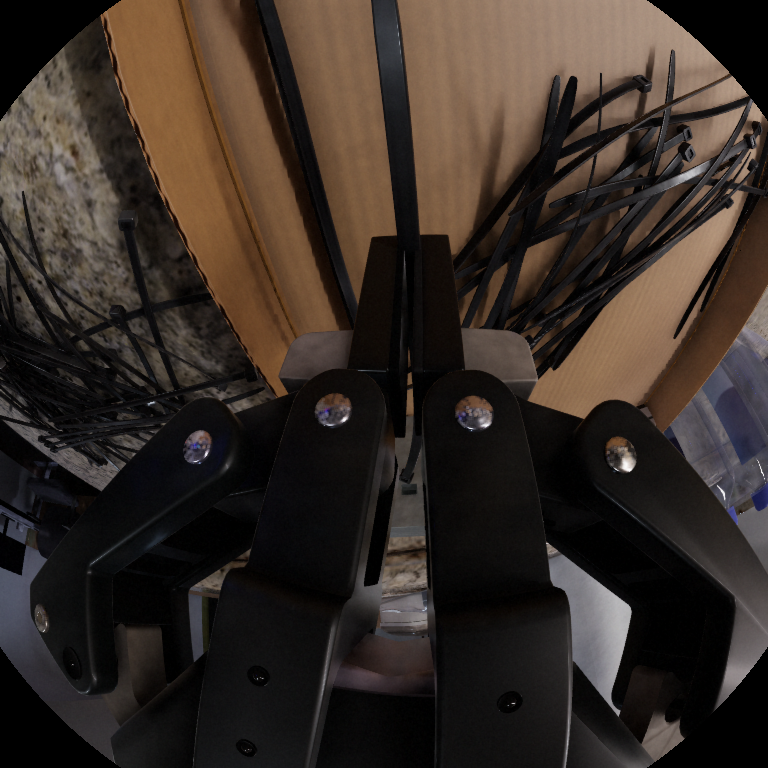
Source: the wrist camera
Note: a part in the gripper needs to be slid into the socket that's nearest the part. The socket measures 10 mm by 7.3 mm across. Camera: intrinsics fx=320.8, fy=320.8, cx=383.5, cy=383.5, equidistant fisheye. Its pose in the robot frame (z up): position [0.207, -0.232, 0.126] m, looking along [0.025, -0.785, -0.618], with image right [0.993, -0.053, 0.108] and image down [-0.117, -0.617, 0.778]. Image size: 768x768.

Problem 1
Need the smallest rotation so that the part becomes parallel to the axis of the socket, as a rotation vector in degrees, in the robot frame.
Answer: [0, 0, 0]

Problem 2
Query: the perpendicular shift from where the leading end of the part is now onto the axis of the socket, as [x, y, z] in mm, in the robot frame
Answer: [2.2, 0.0, -2.1]

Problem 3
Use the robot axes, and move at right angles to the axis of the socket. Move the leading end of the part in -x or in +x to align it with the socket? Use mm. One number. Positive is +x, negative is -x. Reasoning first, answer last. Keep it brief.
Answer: Move right ≈ 1.9 mm, along [0.99, 0.01, 0.14]
Move away from the camera ≈ 2.4 mm, along [0.14, 0.00, -0.99]
x: 1.9 × 0.99 + 2.4 × 0.14 = 2.2 mm
Answer: 2.2

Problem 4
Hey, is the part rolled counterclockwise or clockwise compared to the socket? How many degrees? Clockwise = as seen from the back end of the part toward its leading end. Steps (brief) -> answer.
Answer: Across its leading end, its midline runs from (400, 476) to (411, 481)
Matched to the socket, that would run from (399, 479) to (412, 478)
So it's rolled about 26° clockwise
Answer: Clockwise, 26 degrees

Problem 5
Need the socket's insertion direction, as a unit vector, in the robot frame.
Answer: [0.01, -1.00, 0.00]

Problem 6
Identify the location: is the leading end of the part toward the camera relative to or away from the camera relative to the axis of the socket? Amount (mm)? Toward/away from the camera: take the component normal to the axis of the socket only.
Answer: Toward, 2.4 mm

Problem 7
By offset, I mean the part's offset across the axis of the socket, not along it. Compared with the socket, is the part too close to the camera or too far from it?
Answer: Too close

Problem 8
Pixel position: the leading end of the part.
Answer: (405, 479)

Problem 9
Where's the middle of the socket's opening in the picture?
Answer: (409, 489)

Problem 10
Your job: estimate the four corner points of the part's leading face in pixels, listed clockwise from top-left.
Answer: (401, 472), (413, 477), (410, 485), (398, 480)

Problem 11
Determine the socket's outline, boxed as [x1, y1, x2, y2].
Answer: [400, 483, 417, 495]

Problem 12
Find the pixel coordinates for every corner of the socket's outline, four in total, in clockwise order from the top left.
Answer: (400, 484), (416, 483), (417, 494), (401, 495)

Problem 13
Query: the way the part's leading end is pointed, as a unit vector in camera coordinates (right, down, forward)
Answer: [0.07, 0.62, 0.78]

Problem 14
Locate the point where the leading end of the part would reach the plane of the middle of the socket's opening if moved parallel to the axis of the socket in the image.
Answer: (406, 492)
